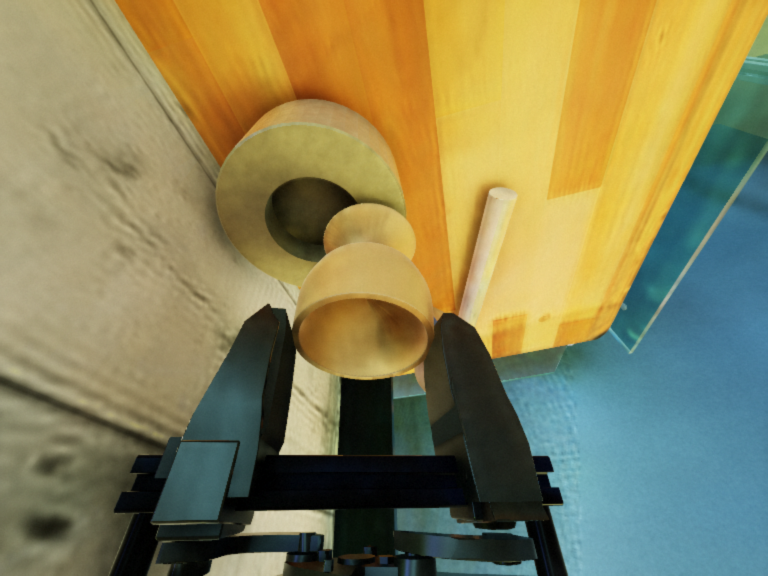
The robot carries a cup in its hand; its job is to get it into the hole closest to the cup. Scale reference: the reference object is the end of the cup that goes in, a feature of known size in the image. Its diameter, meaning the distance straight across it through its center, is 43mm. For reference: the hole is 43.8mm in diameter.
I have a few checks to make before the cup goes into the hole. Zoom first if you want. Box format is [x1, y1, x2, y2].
[220, 170, 520, 470]
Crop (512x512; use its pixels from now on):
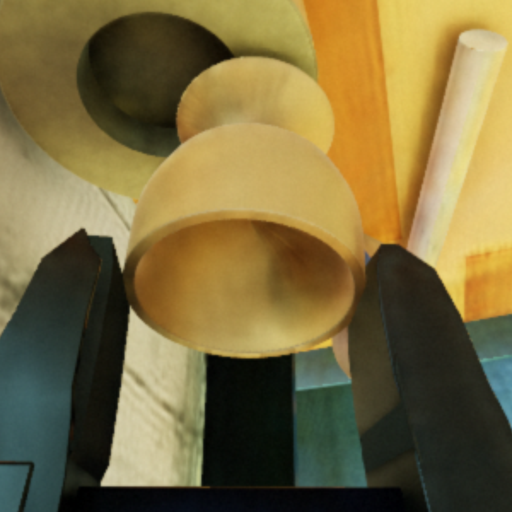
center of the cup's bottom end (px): (256, 125)
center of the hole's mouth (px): (163, 93)
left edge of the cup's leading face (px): (178, 115)
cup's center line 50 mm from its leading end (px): (247, 265)
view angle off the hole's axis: 33°
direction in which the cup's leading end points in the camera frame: [0.00, -0.68, 0.73]
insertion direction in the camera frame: [-0.07, -0.69, 0.72]
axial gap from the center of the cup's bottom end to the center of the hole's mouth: 3 mm
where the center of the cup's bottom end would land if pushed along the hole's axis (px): (255, 119)
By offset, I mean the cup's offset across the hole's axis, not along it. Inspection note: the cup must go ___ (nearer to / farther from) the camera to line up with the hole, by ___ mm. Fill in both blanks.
Nearer to, 6 mm
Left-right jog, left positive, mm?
25 mm
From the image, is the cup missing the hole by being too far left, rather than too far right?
No
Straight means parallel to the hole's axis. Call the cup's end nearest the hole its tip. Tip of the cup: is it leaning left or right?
Right.
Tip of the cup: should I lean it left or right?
Left.
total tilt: 4°
